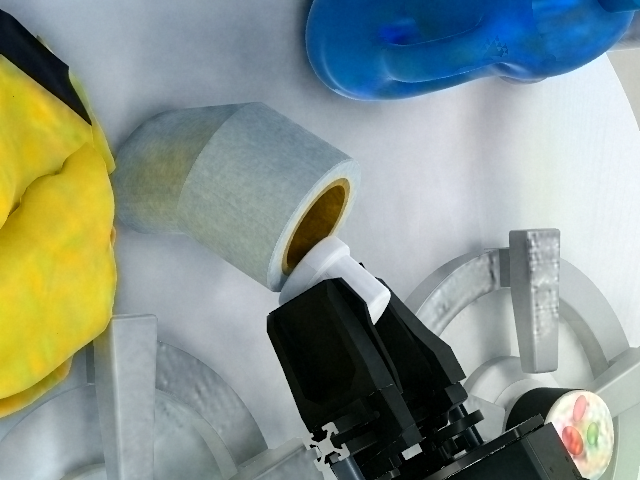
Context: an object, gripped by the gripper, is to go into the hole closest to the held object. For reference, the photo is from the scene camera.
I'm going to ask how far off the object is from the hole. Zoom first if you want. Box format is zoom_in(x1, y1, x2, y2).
zoom_in(160, 120, 400, 360)
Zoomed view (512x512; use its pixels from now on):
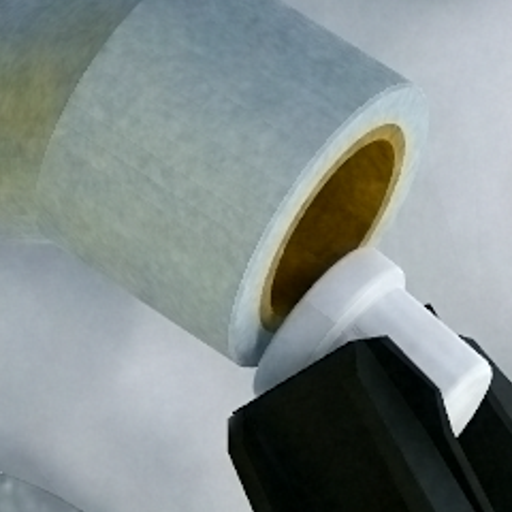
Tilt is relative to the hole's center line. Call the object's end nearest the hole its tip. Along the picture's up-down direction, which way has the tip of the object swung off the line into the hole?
Upward
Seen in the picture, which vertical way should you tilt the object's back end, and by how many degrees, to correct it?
Up, 5°
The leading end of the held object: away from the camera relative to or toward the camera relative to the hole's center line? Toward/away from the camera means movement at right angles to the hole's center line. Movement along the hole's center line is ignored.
Away
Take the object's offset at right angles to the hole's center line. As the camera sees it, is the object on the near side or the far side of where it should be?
the far side
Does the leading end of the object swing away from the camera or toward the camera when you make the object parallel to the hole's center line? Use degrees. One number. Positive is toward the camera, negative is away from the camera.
-3
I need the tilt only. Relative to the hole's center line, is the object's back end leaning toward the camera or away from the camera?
Away
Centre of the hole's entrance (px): (333, 228)
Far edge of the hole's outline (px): (358, 246)
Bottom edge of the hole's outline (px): (276, 315)
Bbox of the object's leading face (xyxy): [250, 244, 373, 396]
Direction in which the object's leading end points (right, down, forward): [-0.76, -0.60, 0.25]
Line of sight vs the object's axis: 76 degrees
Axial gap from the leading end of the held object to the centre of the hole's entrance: 1.9 mm
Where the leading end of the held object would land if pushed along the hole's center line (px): (300, 312)
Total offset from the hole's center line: 14.3 mm
